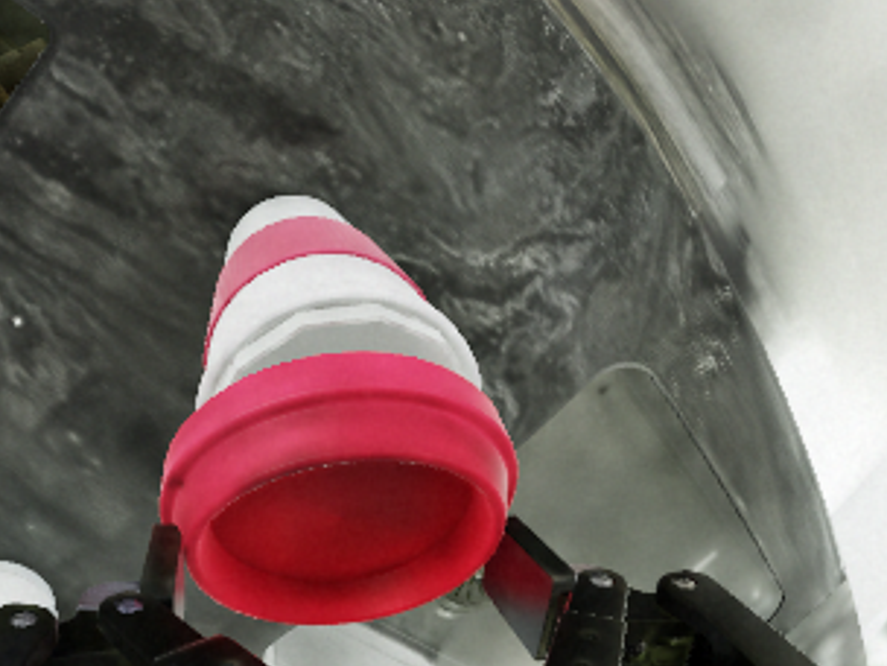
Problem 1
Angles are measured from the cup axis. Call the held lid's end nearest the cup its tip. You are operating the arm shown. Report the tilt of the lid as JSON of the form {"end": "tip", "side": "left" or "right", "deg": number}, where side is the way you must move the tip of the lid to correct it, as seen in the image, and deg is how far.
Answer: {"end": "tip", "side": "left", "deg": 5}
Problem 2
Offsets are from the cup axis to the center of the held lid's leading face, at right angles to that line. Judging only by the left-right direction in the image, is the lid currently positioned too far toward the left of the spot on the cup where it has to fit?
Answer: Yes
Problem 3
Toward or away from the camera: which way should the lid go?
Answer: Away from the camera
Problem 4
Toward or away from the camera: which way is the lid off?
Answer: Toward the camera
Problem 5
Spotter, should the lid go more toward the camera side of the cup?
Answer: No
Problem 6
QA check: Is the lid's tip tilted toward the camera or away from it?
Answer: The tip is tilted 13° toward the camera.
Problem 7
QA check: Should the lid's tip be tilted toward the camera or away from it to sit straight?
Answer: The tip should be tilted 13° away from the camera.
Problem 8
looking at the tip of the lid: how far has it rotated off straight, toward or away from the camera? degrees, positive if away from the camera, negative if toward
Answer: -13°
